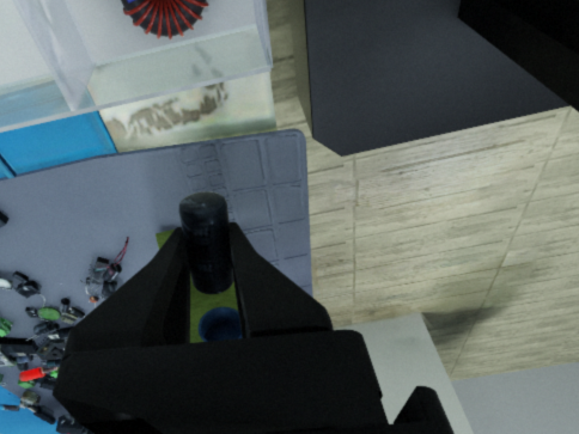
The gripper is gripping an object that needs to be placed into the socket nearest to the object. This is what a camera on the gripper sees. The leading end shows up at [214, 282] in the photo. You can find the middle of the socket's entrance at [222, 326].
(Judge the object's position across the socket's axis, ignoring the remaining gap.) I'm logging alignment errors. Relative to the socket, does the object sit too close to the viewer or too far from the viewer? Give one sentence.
It sits too far from the viewer.
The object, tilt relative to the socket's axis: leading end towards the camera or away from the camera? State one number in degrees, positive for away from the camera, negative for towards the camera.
-11
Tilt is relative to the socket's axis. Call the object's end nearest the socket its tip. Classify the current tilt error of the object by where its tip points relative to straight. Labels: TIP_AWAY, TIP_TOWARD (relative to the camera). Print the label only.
TIP_TOWARD
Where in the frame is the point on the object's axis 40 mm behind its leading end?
[201, 202]
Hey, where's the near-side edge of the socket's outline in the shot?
[224, 344]
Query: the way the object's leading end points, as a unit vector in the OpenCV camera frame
[0.08, 0.76, 0.64]
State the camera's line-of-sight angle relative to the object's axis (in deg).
51°
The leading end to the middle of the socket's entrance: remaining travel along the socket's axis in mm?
20.3 mm
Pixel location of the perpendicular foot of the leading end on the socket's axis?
[218, 300]
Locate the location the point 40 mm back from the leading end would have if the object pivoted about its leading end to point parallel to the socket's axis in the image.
[203, 213]
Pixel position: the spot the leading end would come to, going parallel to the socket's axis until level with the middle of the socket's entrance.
[218, 308]
